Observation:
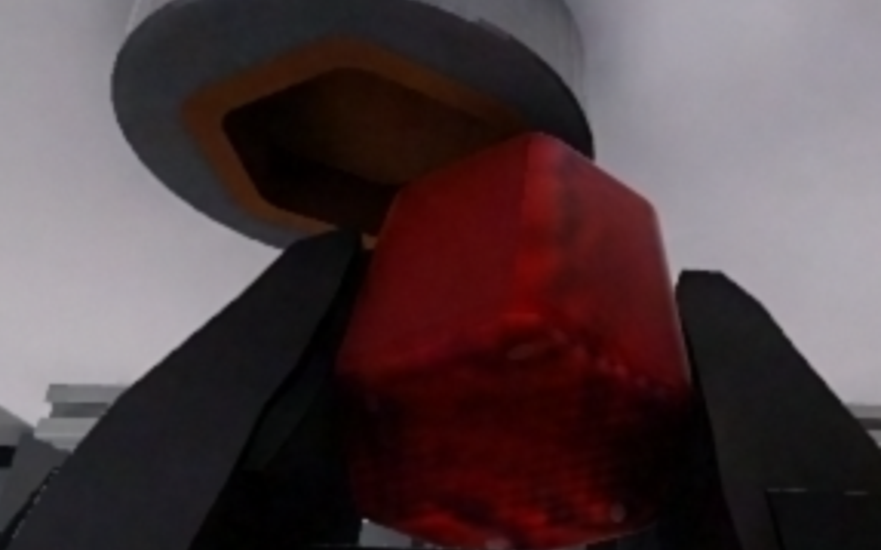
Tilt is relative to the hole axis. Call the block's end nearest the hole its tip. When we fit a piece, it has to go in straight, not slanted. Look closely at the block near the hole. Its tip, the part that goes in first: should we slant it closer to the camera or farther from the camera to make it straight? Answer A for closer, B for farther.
A

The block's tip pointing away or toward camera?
away

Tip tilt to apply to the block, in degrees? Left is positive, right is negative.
+6.8°

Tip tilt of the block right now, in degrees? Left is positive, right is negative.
-6.8°

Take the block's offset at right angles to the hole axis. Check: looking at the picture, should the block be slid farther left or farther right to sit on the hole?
Farther left
